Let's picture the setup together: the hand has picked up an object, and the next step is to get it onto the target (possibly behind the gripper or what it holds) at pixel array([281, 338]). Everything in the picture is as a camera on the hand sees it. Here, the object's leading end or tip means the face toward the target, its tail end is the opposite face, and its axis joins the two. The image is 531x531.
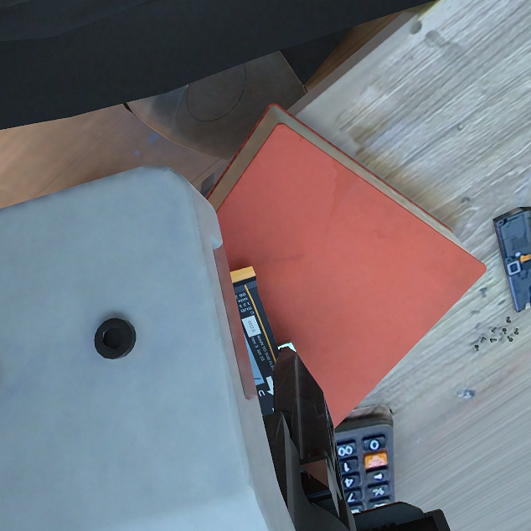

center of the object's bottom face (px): (260, 354)
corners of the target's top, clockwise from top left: (279, 120), (492, 266), (282, 484), (77, 408)
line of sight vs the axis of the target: 40°
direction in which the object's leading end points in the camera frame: [-0.10, -0.41, 0.90]
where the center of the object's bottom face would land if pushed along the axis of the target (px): (259, 340)
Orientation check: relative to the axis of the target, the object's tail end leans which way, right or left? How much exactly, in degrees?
left, 1°
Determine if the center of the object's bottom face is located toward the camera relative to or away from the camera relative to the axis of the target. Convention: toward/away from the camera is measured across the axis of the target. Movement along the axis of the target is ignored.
toward
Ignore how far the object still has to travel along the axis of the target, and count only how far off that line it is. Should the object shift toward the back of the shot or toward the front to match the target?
Toward the back
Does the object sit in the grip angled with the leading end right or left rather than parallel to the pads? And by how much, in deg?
Can't tell exactly from this view: somewhere between 18° left and 27° right. I'd look again from closer, or from another side.
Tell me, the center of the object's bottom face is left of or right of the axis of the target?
left
